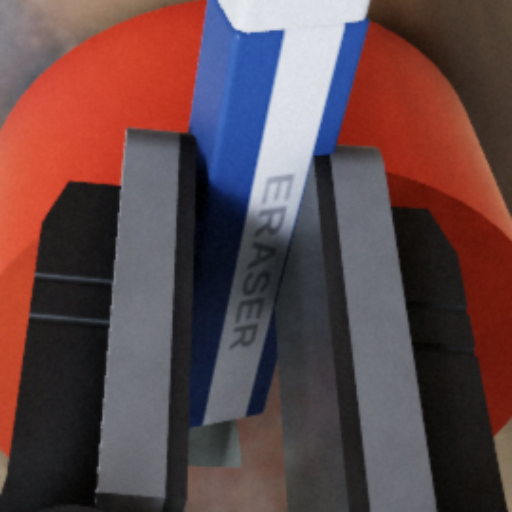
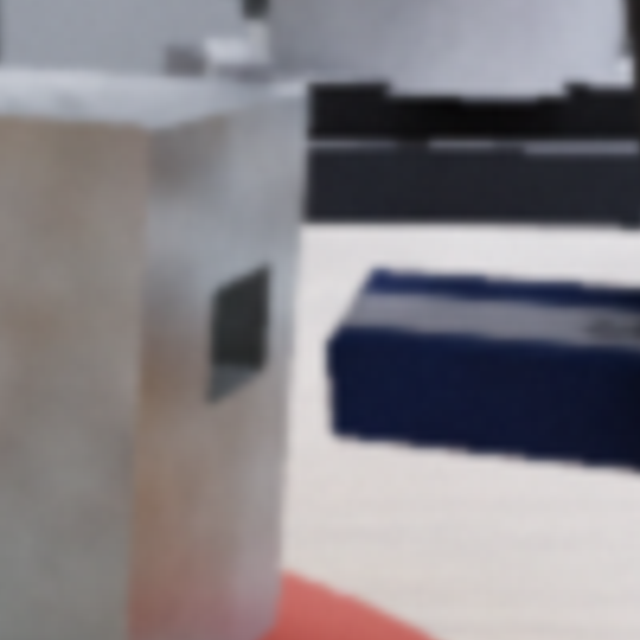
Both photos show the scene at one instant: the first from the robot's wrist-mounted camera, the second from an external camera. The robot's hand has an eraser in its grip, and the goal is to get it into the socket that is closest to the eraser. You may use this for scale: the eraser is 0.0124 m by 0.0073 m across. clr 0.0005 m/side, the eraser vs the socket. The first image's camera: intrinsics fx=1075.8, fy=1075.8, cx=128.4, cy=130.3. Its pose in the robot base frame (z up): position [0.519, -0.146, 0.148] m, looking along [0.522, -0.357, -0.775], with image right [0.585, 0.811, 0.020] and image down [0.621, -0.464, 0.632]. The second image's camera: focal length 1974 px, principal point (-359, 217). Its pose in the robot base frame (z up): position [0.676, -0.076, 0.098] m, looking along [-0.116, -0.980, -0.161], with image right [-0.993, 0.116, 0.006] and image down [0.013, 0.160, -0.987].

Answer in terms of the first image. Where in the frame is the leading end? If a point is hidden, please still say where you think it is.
(206, 399)
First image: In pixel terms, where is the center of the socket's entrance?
(186, 437)
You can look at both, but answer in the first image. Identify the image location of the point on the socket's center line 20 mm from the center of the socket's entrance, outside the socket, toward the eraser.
(206, 332)
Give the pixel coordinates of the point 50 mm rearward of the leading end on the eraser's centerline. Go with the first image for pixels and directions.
(274, 75)
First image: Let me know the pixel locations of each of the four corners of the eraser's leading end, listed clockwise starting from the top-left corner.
(149, 383), (244, 366), (265, 415), (166, 435)
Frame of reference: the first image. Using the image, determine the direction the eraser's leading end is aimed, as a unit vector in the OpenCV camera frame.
[-0.07, 0.75, 0.66]
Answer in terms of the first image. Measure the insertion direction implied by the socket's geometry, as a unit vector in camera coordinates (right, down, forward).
[-0.08, 0.77, 0.63]
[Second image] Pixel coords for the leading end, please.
(349, 350)
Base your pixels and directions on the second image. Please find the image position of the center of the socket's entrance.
(240, 332)
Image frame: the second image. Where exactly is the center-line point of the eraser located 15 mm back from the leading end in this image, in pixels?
(593, 372)
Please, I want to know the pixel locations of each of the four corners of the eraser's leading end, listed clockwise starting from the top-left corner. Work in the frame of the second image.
(370, 265), (373, 360), (327, 441), (323, 340)
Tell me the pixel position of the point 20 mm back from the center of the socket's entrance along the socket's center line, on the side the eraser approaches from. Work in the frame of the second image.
(548, 371)
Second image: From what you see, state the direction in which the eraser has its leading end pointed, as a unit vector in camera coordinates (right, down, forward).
[-0.83, -0.06, 0.55]
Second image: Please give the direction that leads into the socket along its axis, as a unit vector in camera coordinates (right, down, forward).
[-0.83, -0.09, 0.55]
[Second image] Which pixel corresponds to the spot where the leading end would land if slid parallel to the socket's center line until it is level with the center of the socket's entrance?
(233, 336)
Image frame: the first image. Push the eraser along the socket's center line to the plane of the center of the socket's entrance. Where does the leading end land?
(198, 438)
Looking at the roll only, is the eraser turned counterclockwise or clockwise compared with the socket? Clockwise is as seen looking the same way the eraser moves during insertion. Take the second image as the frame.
counterclockwise
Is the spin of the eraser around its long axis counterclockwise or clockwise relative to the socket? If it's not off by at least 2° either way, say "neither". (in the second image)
counterclockwise
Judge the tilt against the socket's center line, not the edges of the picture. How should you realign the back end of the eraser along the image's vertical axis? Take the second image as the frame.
Tilt it down
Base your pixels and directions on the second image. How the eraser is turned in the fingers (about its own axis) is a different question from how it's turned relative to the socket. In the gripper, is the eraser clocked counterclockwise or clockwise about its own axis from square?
counterclockwise
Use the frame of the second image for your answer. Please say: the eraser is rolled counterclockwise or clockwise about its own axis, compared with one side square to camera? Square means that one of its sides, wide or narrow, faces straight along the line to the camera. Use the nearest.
counterclockwise
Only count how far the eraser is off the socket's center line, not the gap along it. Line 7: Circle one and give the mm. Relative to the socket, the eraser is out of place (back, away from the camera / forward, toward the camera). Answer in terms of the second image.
Forward, toward the camera, 1.5 mm
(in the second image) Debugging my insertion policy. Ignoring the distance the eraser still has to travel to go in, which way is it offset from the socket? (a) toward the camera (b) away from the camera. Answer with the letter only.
a
